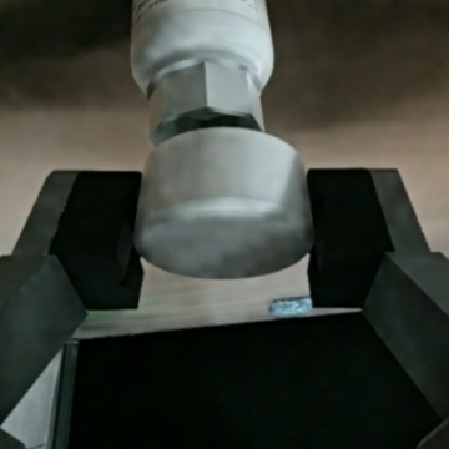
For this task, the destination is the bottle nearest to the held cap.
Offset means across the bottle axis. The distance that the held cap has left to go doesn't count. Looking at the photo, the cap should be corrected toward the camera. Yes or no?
No

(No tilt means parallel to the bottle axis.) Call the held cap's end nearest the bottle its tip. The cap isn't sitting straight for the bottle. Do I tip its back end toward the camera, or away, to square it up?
Away

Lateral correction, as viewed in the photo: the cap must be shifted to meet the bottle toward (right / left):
Left

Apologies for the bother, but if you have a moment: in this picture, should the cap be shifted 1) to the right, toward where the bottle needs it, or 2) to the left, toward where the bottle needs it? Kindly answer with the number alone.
2

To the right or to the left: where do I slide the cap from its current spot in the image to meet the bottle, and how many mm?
To the left, 2.7 mm

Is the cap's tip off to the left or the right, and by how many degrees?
The right, 4°

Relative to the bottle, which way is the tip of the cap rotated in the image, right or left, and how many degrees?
Right, 4 degrees
